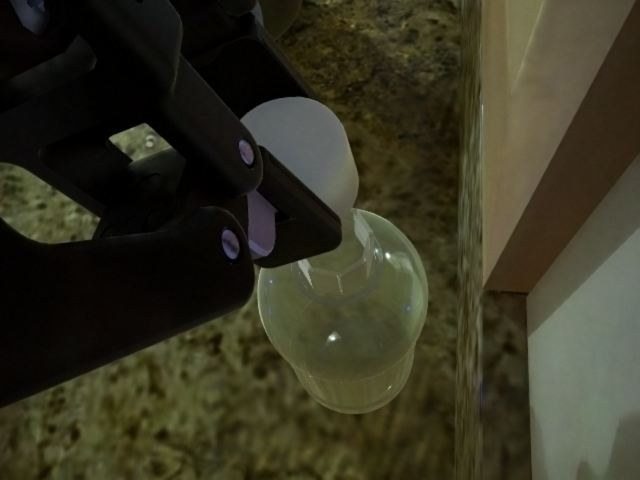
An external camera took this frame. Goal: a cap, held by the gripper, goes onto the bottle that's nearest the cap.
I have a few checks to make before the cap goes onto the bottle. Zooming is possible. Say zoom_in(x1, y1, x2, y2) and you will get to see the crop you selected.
zoom_in(180, 60, 410, 290)
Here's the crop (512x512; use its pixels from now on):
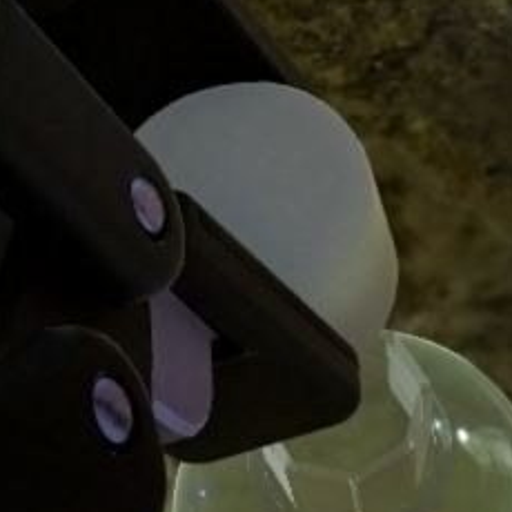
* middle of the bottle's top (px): [340, 398]
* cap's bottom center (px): [270, 283]
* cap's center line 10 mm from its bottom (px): [249, 237]
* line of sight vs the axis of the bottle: 24°
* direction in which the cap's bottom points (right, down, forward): [0.19, 0.39, 0.90]
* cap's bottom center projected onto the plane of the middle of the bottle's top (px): [293, 373]
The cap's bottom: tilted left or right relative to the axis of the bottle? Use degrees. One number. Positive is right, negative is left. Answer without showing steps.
5
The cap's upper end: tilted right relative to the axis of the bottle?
no
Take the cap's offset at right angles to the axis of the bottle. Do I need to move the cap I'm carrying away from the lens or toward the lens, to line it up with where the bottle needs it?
I need to move it toward the lens.
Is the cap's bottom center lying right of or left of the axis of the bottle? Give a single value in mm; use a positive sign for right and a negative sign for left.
-5.1
